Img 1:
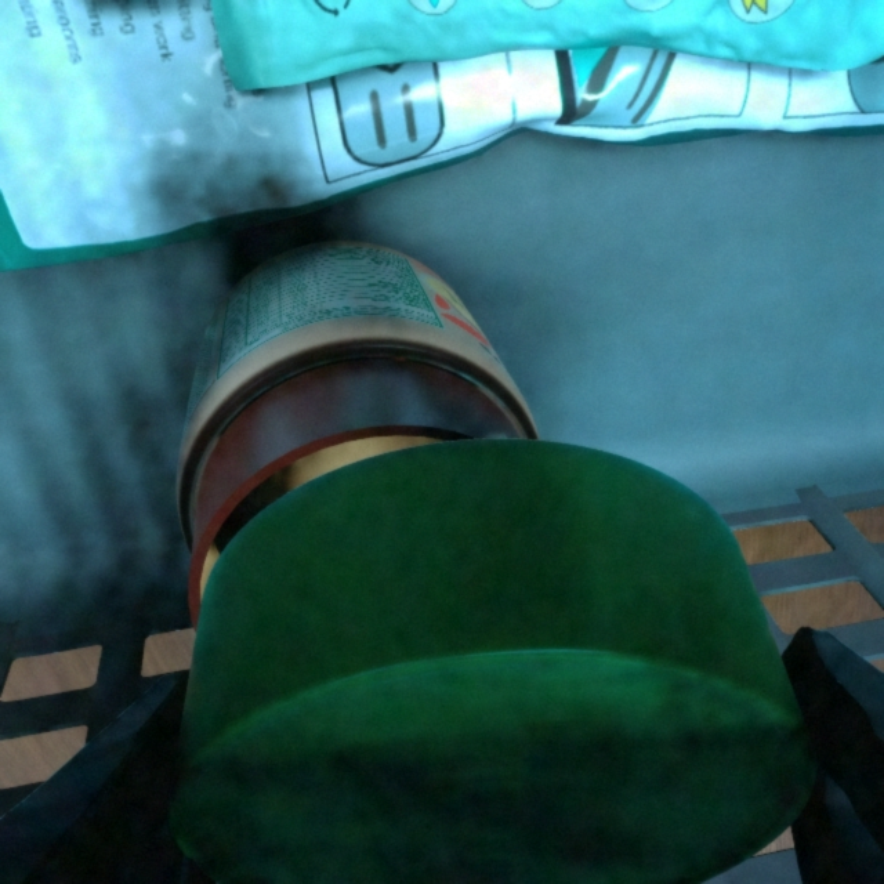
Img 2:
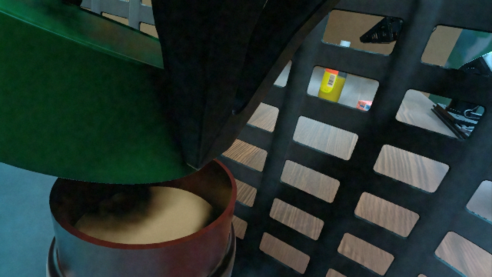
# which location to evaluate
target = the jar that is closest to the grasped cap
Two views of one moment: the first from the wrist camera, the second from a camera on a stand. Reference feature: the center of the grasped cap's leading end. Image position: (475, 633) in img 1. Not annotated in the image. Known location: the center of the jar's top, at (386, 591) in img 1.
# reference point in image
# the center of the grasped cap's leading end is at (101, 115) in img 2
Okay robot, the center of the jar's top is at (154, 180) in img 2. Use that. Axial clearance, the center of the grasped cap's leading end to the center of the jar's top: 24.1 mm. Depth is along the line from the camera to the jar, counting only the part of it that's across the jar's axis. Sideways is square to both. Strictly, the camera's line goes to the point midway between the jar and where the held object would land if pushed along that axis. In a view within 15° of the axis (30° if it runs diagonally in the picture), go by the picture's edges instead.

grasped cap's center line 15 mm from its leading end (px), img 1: (486, 746)
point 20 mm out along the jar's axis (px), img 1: (405, 687)
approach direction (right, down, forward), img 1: [-0.19, -0.50, 0.84]
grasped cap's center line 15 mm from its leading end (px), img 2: (114, 66)
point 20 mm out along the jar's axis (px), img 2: (155, 128)
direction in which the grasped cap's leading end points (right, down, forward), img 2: [-0.40, 0.87, 0.29]
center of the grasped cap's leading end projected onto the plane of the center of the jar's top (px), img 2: (106, 184)
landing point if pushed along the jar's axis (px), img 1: (440, 521)
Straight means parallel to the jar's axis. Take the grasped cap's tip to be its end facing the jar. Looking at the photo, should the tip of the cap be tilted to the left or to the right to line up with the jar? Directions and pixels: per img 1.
To the left.
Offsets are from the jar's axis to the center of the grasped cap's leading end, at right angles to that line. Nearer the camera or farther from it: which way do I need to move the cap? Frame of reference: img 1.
Farther from it.
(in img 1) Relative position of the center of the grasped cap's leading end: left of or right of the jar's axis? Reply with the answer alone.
right
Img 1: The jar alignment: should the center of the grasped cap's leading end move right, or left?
left
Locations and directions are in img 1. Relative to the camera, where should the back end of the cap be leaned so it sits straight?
Toward the camera
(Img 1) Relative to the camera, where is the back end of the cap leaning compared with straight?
Away from the camera
